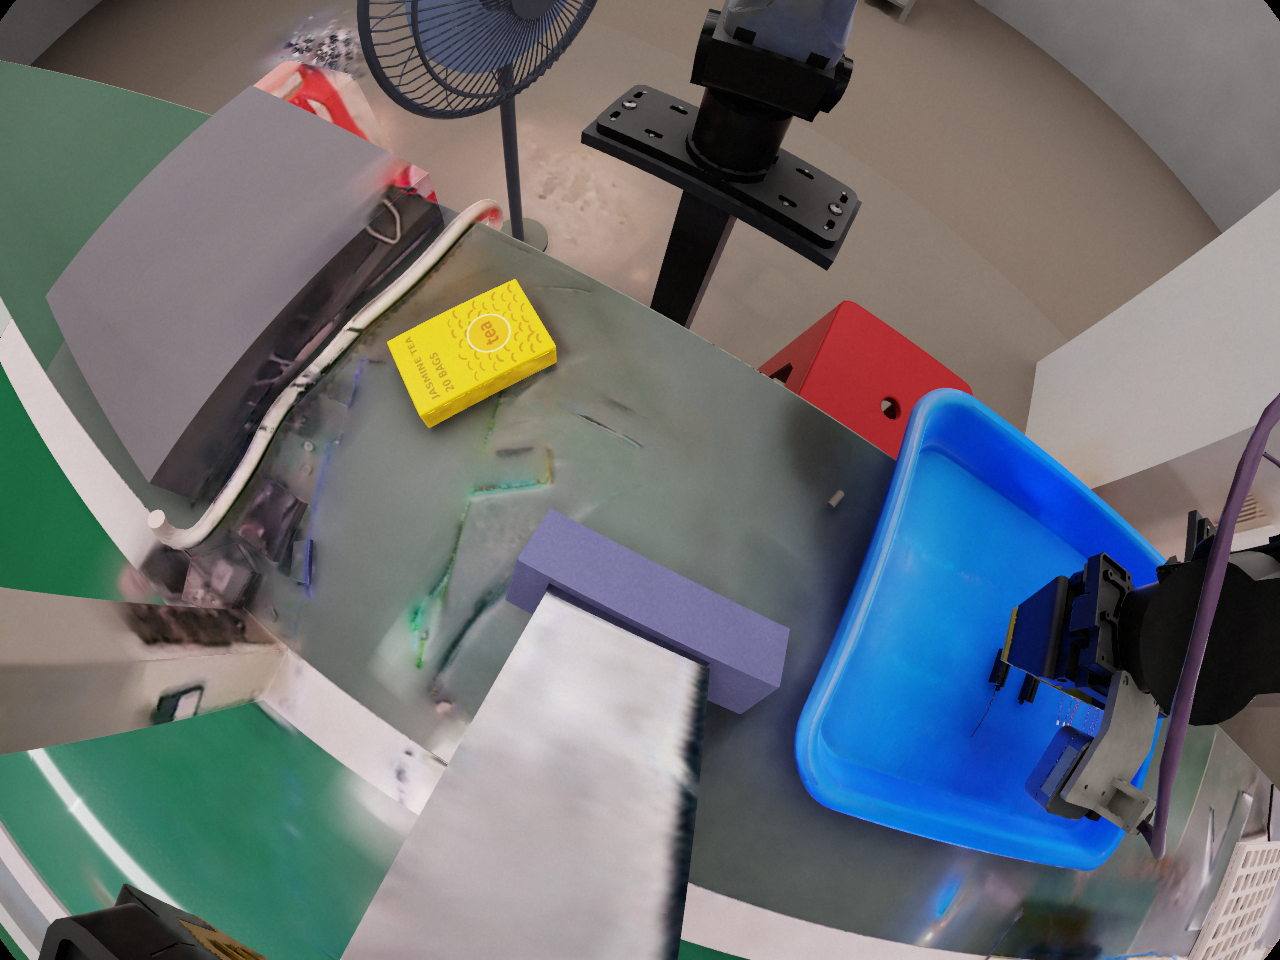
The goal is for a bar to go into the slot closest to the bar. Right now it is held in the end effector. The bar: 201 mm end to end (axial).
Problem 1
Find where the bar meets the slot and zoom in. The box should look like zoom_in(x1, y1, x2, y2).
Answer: zoom_in(350, 320, 990, 960)
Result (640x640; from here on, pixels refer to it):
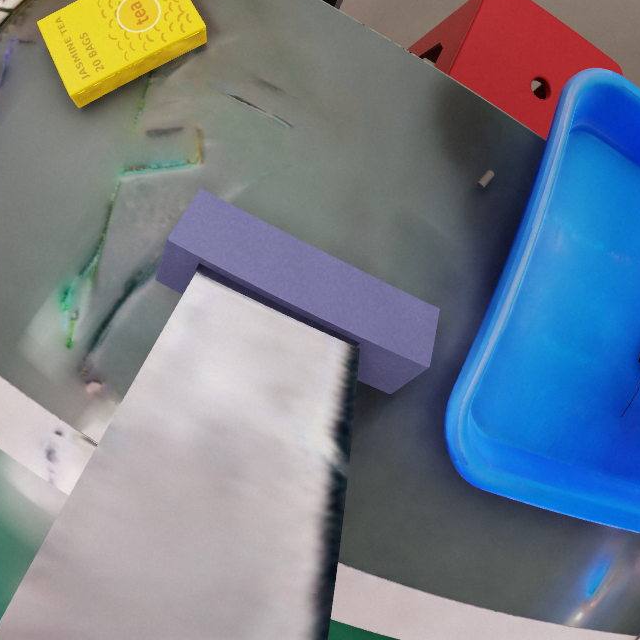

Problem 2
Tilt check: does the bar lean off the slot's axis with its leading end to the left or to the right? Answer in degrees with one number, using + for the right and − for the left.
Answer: -4

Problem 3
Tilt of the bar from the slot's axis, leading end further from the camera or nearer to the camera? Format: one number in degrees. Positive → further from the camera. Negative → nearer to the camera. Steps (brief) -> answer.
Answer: If it were straight, the bar would be seen about 58° from end-on
It's seen about 38° from end-on
Its back end leans 58 - 38 = 20° nearer to the camera, so its leading end points further from the camera
So: 20
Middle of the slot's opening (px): (277, 307)
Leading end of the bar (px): (276, 315)
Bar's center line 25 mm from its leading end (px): (265, 353)
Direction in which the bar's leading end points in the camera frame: [0.16, -0.35, 0.92]
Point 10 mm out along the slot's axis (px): (270, 325)
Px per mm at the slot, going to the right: 2.3
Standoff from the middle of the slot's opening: 4.1 mm
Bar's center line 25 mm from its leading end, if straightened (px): (256, 363)
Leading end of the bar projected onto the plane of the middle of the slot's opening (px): (279, 308)
